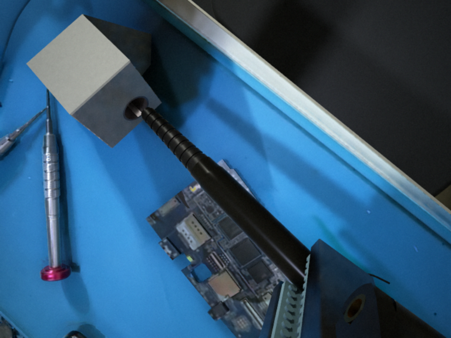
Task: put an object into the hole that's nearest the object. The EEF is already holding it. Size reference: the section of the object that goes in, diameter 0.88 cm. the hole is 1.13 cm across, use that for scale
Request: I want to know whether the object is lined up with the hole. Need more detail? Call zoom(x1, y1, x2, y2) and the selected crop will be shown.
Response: zoom(120, 60, 220, 160)
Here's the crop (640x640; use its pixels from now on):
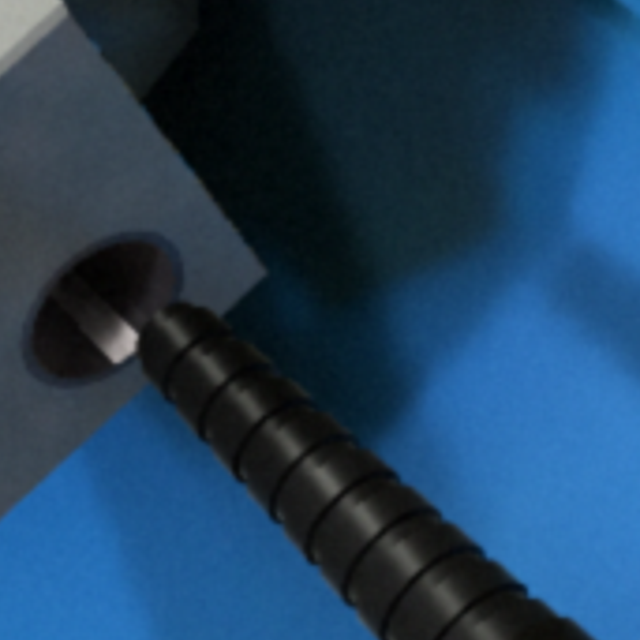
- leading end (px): (164, 329)
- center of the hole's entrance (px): (103, 310)
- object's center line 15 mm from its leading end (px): (305, 470)
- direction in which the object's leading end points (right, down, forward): [-0.68, -0.66, 0.33]
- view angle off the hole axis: 53°
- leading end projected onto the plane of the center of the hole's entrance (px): (141, 306)
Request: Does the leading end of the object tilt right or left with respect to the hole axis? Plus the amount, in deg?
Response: 1° left
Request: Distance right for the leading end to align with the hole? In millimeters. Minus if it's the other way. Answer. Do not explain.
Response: -2
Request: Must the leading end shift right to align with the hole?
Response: no
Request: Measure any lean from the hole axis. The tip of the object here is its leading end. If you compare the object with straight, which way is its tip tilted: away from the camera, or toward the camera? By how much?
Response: Toward the camera, 4 degrees
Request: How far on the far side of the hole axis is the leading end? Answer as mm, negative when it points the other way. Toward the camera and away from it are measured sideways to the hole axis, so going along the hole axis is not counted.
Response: 2
